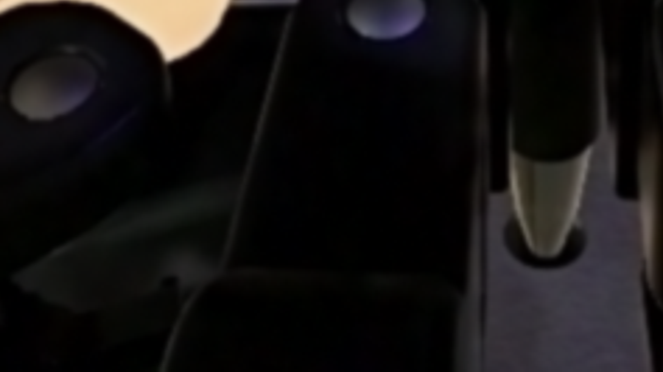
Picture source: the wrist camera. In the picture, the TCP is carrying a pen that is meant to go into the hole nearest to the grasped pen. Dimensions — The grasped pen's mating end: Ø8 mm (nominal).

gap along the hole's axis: 7.0 mm

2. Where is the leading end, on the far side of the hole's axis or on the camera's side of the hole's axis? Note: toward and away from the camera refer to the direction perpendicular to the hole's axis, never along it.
camera's side
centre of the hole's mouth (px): (544, 235)
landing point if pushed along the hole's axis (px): (544, 295)

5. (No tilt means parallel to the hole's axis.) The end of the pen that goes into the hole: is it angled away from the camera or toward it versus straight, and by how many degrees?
Away from the camera, 6°
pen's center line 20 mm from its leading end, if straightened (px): (548, 85)
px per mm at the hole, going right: 8.6
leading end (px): (545, 243)
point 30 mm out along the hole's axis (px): (549, 10)
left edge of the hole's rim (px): (502, 233)
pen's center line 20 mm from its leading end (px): (548, 100)
